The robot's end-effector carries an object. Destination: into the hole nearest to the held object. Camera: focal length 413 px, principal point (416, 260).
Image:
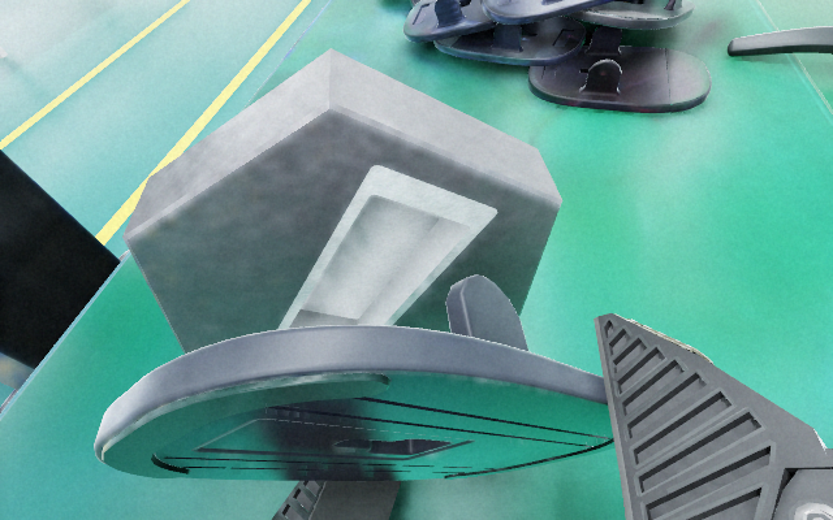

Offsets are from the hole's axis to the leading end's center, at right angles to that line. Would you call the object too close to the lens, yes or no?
Yes
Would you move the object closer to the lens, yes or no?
No
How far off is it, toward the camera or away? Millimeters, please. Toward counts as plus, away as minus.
+3.0 mm
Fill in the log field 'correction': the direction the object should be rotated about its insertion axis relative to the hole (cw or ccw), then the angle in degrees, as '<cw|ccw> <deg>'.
ccw 15
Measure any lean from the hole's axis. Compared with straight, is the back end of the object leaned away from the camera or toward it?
Away from the camera
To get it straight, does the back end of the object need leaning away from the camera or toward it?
Toward the camera
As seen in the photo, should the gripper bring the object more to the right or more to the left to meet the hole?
It should bring it more to the left.
